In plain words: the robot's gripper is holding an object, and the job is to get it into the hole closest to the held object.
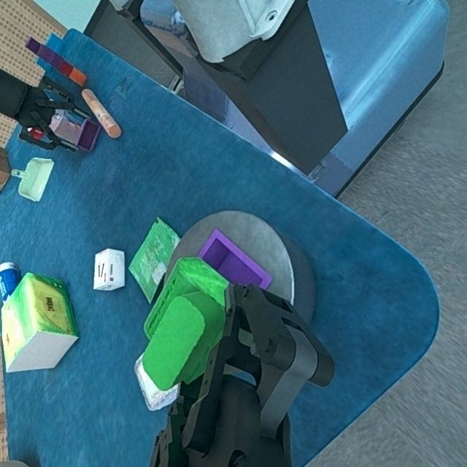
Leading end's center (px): (207, 308)
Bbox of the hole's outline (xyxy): [180, 237, 263, 340]
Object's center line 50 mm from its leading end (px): (165, 323)
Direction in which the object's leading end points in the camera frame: [0.48, 0.06, 0.87]
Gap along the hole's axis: 16.7 mm
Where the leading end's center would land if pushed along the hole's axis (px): (218, 308)
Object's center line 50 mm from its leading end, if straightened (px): (162, 308)

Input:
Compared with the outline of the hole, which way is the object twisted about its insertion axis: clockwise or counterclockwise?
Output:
It's twisted counterclockwise.

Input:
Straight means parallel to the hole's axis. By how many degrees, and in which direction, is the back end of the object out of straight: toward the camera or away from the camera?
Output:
4°, toward the camera

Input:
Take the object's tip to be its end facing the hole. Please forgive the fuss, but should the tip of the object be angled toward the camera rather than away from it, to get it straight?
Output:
Yes

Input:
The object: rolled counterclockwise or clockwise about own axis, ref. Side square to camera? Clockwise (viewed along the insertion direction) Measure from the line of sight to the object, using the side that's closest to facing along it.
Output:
Counterclockwise

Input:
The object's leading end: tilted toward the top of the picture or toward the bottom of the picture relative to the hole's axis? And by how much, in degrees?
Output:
Up, 10 degrees

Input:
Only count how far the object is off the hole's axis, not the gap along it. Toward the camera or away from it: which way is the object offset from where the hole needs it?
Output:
Toward
